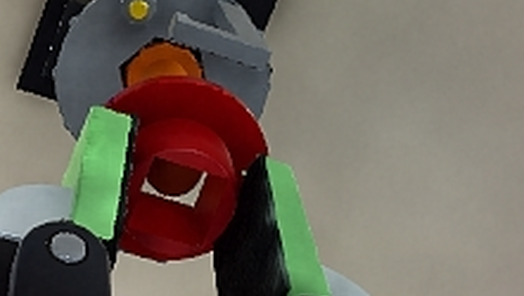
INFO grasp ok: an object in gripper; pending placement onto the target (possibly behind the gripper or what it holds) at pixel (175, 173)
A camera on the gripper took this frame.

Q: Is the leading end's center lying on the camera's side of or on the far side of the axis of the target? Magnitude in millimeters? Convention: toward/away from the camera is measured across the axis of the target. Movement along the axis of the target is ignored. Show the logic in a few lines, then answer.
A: Leading end at [173, 164], target at [175, 173]
Gap along the axis ≈ 0.4 mm
Pushed straight on, it lands at [173, 163]
Its miss has a component of 9.3 px towards the camera
Scale that way ≈ 4.35 px/mm
Offset = 9.3 / 4.35 = 2.1 mm
Final answer: 2.1 mm to the camera's side
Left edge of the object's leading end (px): [78, 177]
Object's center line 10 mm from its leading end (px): [176, 187]
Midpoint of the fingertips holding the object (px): [179, 173]
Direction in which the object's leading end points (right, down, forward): [-0.11, -0.18, 0.98]
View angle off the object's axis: 26°
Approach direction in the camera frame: [-0.10, -0.19, 0.98]
